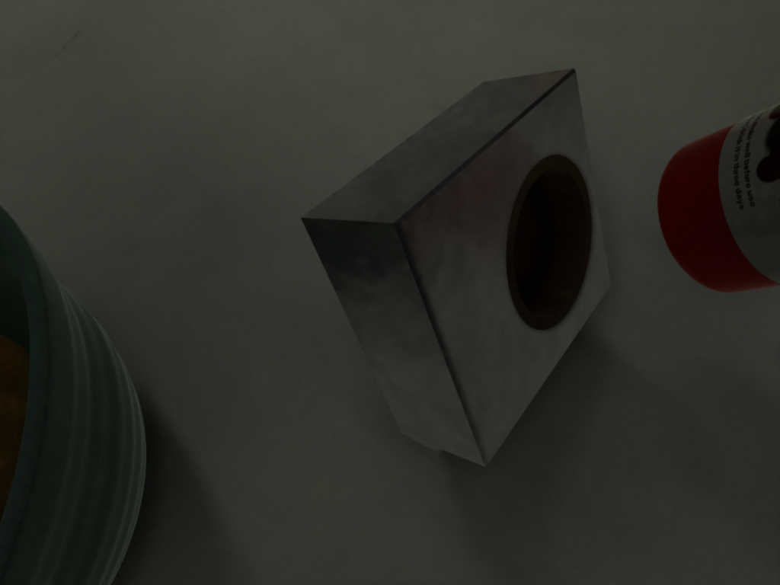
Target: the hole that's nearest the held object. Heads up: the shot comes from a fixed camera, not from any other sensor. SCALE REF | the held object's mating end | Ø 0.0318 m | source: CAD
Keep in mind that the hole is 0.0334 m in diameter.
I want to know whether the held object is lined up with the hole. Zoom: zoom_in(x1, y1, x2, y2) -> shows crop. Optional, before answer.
zoom_in(390, 30, 780, 420)
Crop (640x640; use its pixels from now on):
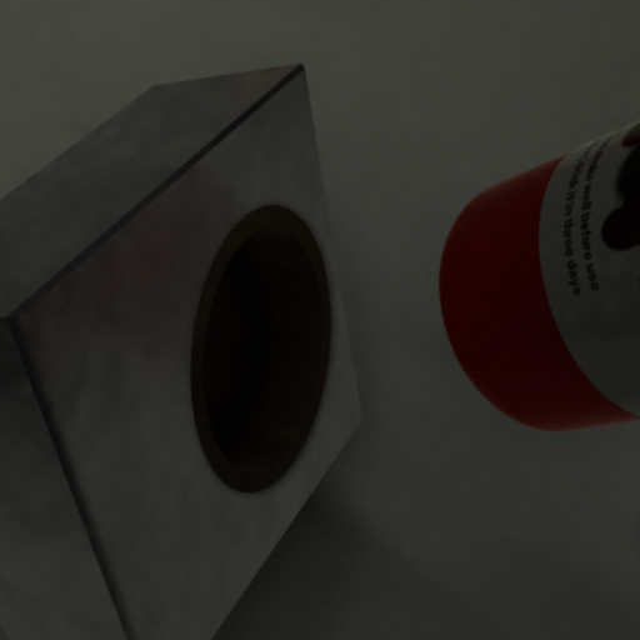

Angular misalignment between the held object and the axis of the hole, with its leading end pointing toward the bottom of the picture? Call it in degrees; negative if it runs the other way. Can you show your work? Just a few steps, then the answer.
Leading end at (515, 312)
10 mm back along its center line: (593, 290)
If it were straight, that would be at (607, 316)
The difference has a component of 24.6 px toward the top of the picture
At about 8.61 px/mm, that's 24.6 / 8.61 = 2.9 mm
Its back end leans asin(2.9 / 10) = 17° that way, so its leading end points toward the bottom of the picture
So: 17

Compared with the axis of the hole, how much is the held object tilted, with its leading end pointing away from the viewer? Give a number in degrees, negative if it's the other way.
22

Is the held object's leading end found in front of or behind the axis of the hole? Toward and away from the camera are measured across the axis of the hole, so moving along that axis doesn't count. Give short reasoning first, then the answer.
Leading end at (515, 312), hole at (268, 351)
Gap along the axis ≈ 26.7 mm
Pushed straight in, it lands at (314, 305)
Its miss has a component of 41.7 px away from the viewer
Scale that way ≈ 3.25 px/mm
Offset = 41.7 / 3.25 = 12.8 mm
So: Behind

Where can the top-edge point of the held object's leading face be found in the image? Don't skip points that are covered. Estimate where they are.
(498, 199)

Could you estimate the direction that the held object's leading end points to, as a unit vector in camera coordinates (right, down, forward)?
[-0.41, 0.15, 0.90]
